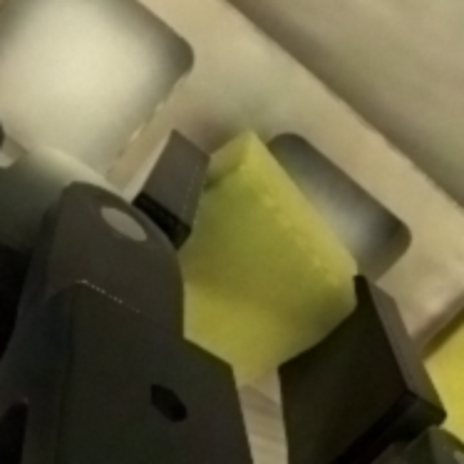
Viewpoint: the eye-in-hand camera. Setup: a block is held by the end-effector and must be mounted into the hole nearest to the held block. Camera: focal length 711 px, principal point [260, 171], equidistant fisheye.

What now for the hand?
Tilt the block's back end 6 deg right and 2 deg closer to the camera, pivoting on its leading end. Twist it 12 deg counterclockwise, as seen from its back end. Move the block 9.3 mm right and 5.9 mm farther from the camera. Then slide it straight in.

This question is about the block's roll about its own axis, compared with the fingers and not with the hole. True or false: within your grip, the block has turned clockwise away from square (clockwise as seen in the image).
True

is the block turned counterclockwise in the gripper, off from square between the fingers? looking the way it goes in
no
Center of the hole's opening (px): [288, 254]
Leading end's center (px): [234, 244]
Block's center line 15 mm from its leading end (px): [225, 289]
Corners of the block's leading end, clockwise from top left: [111, 225], [250, 125], [358, 262], [221, 346]
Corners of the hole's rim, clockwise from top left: [285, 122], [420, 237], [290, 367], [154, 270]
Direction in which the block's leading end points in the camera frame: [0.05, -0.36, 0.93]
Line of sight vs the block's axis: 27 deg
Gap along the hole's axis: 6.2 mm
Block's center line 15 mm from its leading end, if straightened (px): [235, 284]
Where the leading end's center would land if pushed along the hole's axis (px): [234, 230]
